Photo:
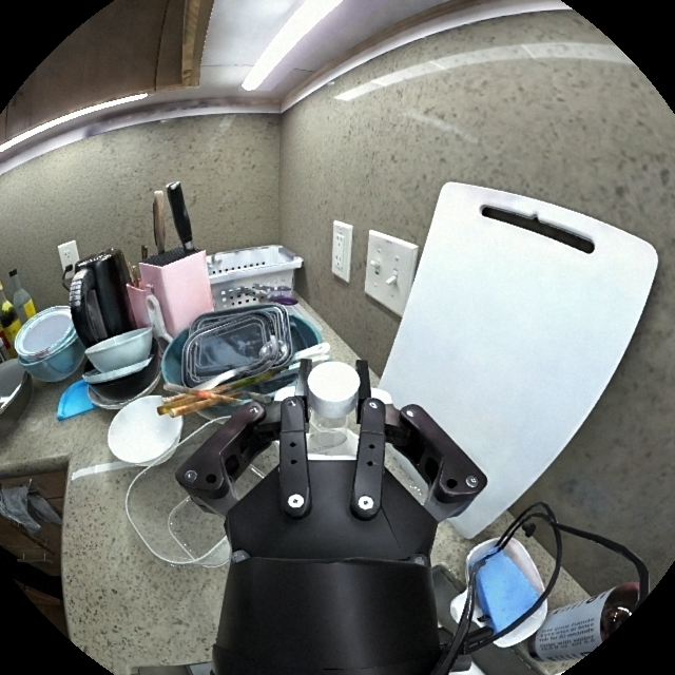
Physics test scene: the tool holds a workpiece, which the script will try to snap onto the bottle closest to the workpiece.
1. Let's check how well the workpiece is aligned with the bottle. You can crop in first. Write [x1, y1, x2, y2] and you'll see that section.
[280, 340, 390, 450]
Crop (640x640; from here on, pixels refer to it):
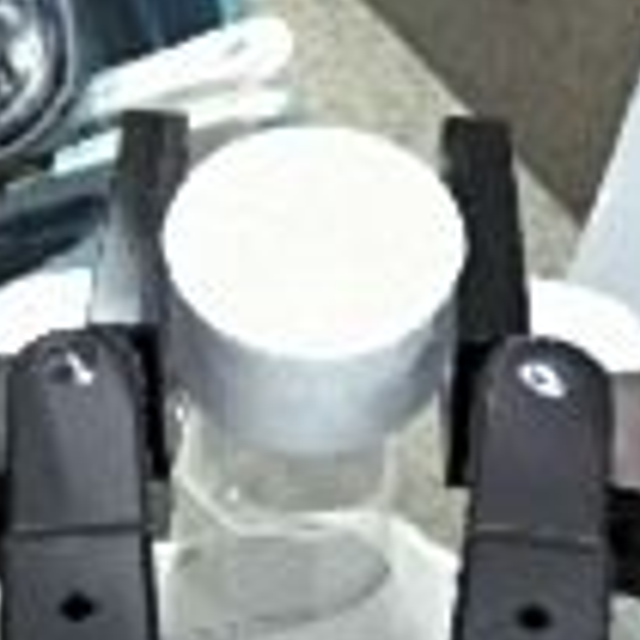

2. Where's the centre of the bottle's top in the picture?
[288, 452]

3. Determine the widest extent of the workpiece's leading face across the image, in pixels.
284

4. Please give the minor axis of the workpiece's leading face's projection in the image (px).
230

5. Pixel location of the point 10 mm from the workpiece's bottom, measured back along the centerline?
[312, 276]

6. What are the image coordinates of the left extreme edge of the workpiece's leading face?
[168, 327]

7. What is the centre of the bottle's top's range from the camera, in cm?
17.5 cm

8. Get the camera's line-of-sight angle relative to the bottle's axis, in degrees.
41

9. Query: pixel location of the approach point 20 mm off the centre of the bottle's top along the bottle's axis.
[293, 320]

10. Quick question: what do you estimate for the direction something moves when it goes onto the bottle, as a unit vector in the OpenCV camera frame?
[-0.04, 0.85, 0.53]

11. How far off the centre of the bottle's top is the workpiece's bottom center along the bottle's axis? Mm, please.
10.9 mm

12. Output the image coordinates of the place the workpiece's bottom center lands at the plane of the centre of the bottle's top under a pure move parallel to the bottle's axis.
[307, 402]

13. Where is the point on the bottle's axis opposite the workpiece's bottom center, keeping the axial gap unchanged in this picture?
[290, 384]

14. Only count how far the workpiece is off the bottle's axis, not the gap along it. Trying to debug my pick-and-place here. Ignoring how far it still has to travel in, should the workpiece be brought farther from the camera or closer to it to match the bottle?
Closer

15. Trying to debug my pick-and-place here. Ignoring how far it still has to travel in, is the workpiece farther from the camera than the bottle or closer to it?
Farther

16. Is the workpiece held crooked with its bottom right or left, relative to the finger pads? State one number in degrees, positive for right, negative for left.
0

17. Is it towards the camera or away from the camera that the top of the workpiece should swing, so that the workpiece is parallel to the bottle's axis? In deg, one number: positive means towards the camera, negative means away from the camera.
-10

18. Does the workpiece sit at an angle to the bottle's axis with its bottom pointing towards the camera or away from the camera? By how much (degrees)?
10° away
